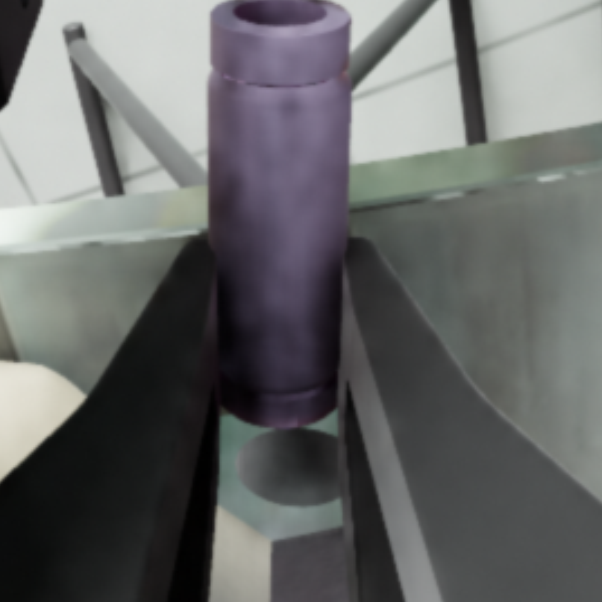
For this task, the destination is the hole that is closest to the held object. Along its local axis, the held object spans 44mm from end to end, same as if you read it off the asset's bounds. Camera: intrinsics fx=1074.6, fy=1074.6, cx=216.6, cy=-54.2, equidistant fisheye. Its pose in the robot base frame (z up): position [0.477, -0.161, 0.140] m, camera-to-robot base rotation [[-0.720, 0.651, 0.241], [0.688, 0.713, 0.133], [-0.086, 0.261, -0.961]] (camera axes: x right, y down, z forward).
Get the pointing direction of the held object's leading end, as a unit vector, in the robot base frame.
[0.68, 0.74, 0.01]
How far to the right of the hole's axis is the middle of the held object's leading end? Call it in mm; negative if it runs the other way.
-2
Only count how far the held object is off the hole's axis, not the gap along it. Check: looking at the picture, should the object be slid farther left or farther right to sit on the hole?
Farther right
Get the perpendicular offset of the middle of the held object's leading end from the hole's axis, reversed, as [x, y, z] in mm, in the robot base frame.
[-1.7, 1.6, -5.0]
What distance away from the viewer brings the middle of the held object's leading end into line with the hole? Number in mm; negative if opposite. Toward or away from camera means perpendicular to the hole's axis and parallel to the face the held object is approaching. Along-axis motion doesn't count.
5
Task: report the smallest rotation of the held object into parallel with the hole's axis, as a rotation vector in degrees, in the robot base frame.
[0, 0, 0]
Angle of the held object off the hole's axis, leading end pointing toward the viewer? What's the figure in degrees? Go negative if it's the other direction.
1
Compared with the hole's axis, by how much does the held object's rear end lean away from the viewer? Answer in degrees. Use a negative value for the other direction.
1
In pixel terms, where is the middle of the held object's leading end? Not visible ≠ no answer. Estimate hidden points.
(278, 394)
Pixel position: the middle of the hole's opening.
(298, 464)
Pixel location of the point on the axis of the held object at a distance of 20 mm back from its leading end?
(280, 238)
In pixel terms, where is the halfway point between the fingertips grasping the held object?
(278, 280)
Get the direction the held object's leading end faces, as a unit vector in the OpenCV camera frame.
[0.02, 0.97, 0.25]
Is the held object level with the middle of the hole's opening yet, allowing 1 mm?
No
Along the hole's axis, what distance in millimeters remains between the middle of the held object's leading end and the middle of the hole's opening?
15 mm
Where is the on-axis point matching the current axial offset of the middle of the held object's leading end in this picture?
(301, 367)
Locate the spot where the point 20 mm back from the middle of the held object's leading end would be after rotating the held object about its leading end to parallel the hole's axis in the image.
(281, 239)
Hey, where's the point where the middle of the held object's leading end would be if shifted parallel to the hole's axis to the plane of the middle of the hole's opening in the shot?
(276, 492)
